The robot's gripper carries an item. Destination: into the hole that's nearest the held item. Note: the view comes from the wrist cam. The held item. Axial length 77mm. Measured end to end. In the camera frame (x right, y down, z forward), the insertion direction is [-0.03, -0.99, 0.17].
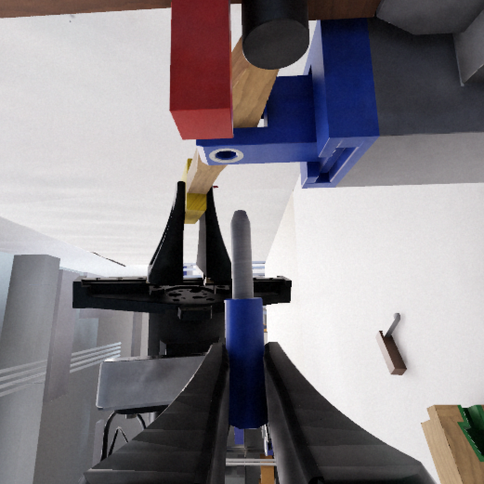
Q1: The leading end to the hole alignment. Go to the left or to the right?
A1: Left
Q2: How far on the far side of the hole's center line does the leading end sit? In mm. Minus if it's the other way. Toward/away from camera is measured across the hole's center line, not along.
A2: -6
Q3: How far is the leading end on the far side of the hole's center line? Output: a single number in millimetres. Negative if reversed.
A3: -6
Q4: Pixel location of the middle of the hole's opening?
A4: (226, 155)
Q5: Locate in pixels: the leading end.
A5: (239, 211)
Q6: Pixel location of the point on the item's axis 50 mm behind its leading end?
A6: (244, 341)
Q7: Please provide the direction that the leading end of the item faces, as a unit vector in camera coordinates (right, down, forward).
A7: [-0.03, -0.98, 0.17]
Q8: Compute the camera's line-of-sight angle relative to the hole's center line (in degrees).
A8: 66 deg
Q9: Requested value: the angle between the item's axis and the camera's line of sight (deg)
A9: 76 deg
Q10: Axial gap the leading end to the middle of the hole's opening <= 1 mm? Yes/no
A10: No
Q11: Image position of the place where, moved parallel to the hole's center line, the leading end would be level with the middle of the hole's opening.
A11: (237, 148)
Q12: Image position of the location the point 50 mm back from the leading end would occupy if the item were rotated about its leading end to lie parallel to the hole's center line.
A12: (244, 341)
